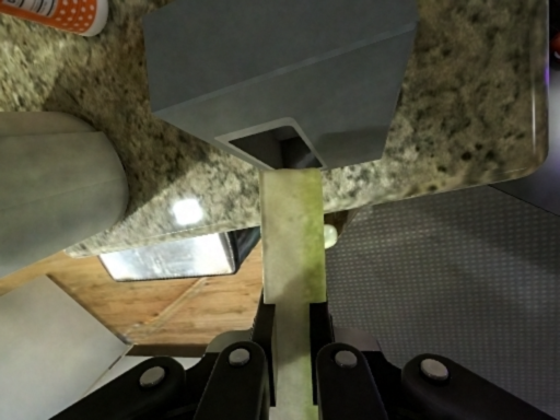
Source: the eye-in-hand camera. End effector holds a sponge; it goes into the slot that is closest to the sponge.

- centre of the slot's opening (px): (286, 157)
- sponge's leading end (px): (289, 177)
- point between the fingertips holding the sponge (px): (295, 304)
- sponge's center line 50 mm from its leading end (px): (294, 282)
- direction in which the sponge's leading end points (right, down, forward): [-0.05, -1.00, -0.01]
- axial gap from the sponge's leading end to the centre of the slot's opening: 0.011 m
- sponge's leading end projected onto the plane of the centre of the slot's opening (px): (286, 156)
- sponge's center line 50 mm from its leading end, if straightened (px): (304, 284)
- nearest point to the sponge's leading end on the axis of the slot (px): (290, 178)
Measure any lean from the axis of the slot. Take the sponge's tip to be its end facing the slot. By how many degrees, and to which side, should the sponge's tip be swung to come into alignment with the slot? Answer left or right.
6 degrees, left
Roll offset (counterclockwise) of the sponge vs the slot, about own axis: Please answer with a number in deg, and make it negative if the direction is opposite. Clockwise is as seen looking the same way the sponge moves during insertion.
-16
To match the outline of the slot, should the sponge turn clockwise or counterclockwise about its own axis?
counterclockwise
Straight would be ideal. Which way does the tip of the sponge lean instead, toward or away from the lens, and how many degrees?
Toward the lens, 5°
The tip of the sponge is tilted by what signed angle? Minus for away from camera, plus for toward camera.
+5°
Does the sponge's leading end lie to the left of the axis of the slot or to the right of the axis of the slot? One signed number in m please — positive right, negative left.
0.000
